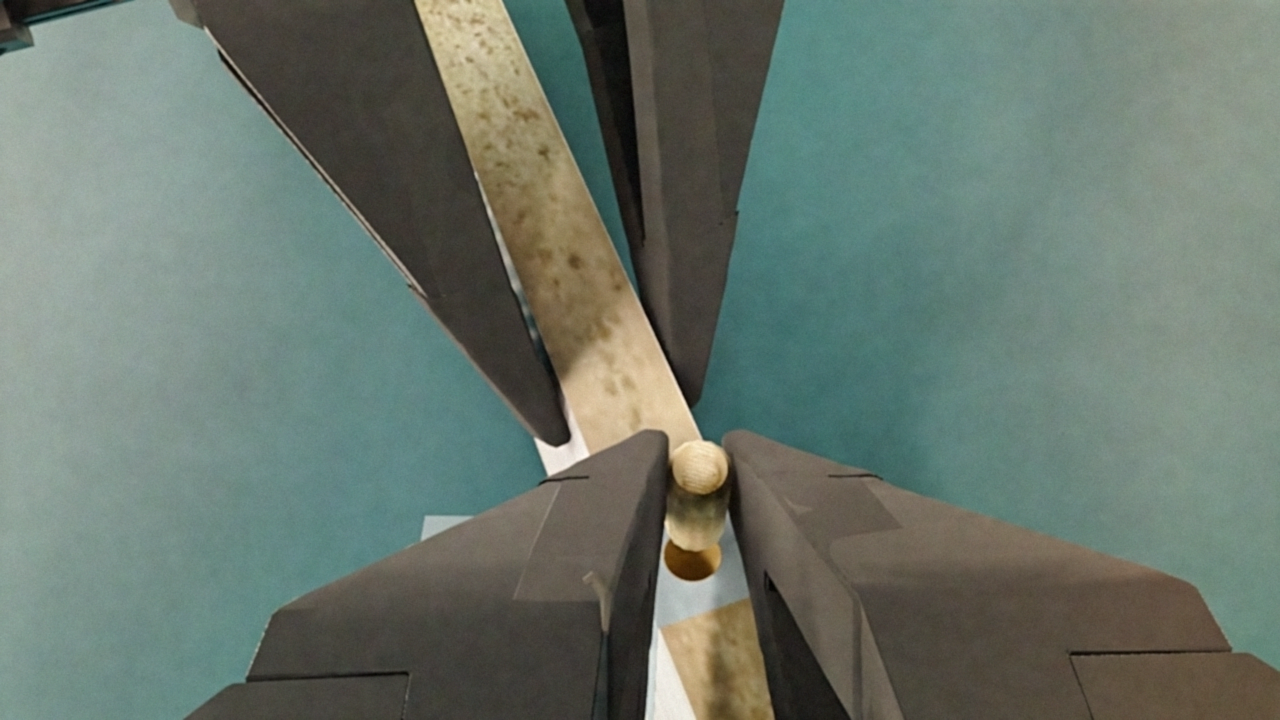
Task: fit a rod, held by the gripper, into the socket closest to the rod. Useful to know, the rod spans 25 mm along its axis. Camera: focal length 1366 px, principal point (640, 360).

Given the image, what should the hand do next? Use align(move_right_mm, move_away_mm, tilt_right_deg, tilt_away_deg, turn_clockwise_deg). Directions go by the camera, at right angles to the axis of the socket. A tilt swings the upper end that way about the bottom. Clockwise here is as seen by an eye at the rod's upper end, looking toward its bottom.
align(-0.1, -1.9, -1, 12, 0)
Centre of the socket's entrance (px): (692, 555)
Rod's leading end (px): (694, 525)
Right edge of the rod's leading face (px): (724, 527)
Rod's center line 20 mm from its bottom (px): (699, 480)
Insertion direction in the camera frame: [0.01, 0.57, 0.82]
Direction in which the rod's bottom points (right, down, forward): [0.01, 0.38, 0.92]
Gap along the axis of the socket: 5 mm
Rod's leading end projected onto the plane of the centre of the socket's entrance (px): (693, 542)
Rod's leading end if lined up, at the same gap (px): (693, 537)
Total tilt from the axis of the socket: 12 deg
